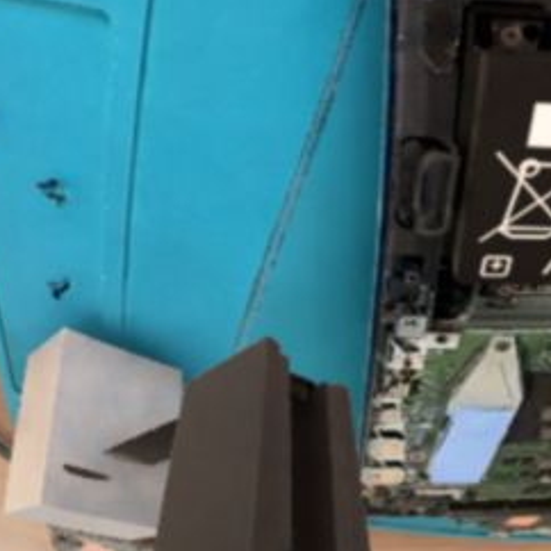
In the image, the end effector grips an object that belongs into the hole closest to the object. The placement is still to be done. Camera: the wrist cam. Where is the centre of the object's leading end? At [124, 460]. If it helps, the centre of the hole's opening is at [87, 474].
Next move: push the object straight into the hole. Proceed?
Not yet. Tilt the object's rear end 5.5 degrees closer to the camera, pivoting on its leading end. Shift the object 1.9 mm farther from the camera. Then guide it straight in.
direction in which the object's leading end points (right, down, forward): [-0.72, 0.54, 0.44]
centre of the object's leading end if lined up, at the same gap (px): [130, 458]
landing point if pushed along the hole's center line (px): [81, 475]
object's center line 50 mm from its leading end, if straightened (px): [252, 411]
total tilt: 5.6 degrees
